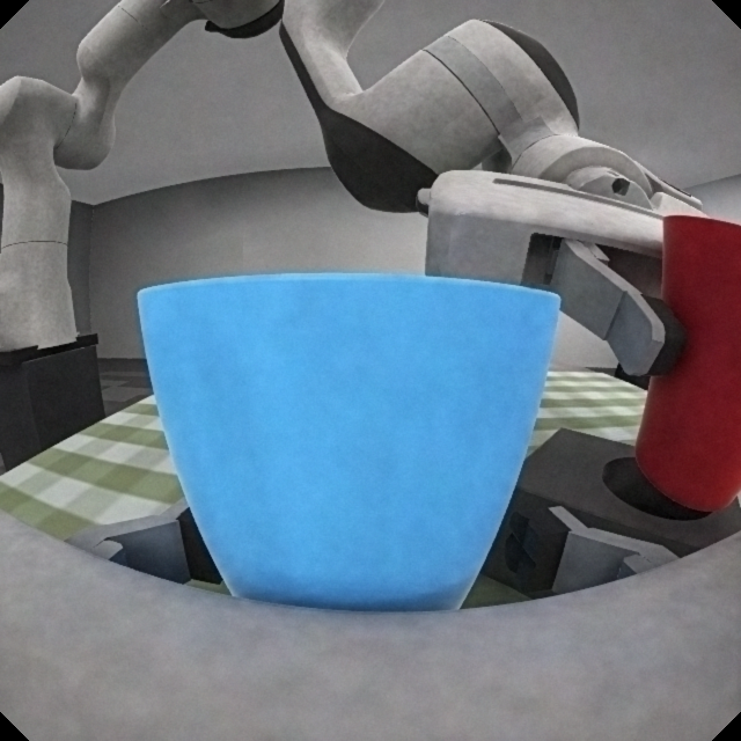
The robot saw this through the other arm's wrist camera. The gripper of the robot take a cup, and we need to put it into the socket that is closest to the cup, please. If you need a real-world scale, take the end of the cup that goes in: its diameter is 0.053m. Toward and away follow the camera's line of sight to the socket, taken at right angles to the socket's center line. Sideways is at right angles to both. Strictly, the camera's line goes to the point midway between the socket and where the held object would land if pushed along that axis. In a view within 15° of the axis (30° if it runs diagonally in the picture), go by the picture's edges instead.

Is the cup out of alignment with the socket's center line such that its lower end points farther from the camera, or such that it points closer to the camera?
Farther
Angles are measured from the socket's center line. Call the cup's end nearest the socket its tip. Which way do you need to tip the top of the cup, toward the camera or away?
away
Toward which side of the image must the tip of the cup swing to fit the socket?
Right
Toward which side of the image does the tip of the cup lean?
Left
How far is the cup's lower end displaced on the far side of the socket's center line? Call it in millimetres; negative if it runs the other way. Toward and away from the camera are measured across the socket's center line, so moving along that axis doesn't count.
-6.7
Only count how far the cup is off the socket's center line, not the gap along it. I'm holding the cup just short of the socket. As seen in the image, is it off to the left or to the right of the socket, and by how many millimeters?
To the right, 8.3 mm
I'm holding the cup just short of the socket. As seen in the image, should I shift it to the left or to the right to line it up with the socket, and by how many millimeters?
To the left, 8.3 mm
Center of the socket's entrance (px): [660, 484]
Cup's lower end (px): [684, 470]
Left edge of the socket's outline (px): [604, 465]
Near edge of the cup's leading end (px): [673, 503]
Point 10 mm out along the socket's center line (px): [667, 461]
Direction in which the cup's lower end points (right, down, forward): [-0.01, 0.91, 0.41]
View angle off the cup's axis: 63 degrees
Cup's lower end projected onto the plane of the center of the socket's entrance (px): [675, 496]
